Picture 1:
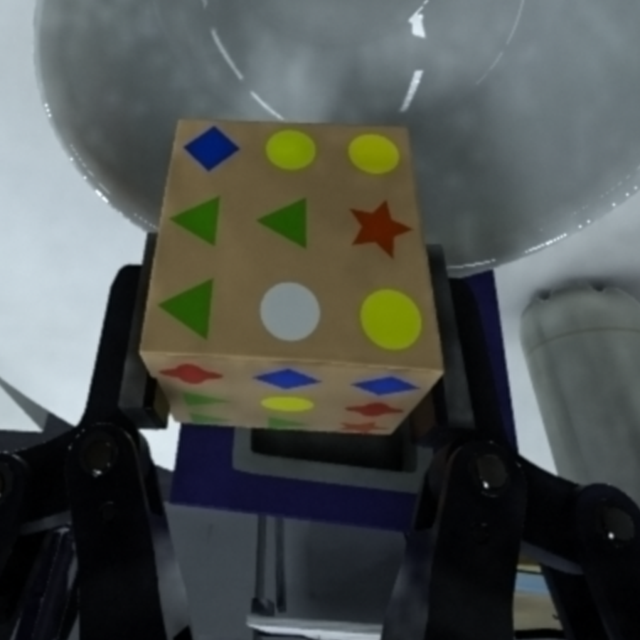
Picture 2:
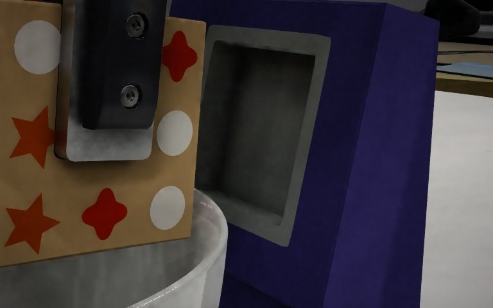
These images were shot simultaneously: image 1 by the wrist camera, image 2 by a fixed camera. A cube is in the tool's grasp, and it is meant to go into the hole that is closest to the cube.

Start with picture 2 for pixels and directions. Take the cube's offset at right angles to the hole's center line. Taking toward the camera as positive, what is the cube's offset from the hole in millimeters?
28 mm
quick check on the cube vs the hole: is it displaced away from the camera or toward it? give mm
toward the camera, 28 mm
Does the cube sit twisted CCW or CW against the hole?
It sits twisted 3° CCW.
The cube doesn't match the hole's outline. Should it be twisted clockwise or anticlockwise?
clockwise
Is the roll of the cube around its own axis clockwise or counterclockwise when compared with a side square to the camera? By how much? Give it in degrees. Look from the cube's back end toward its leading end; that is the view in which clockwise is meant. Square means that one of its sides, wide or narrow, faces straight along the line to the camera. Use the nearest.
clockwise, 7°
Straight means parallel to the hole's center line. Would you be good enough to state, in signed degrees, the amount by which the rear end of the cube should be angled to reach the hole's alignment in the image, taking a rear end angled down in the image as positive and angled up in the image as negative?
-7°
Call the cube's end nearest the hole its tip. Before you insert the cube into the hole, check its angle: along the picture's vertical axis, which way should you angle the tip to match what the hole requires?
Down
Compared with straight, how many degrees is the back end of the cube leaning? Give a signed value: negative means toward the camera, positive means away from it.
-8°
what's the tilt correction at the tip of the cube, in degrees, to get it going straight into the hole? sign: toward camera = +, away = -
+8°
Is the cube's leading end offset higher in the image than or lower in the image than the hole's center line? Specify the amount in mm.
lower, 3 mm
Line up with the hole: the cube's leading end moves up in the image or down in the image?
up
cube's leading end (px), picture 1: (283, 321)
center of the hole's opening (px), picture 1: (335, 371)
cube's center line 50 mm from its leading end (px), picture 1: (287, 232)
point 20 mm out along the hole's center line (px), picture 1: (348, 361)
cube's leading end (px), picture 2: (137, 119)
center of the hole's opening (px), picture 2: (245, 126)
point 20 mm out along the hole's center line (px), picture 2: (198, 119)
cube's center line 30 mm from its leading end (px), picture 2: (37, 120)
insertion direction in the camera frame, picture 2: [0.77, 0.09, 0.63]
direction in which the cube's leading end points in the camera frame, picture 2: [0.70, -0.05, 0.72]
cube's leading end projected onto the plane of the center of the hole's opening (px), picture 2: (297, 141)
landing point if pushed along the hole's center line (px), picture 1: (258, 360)
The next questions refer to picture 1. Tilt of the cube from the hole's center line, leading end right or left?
right
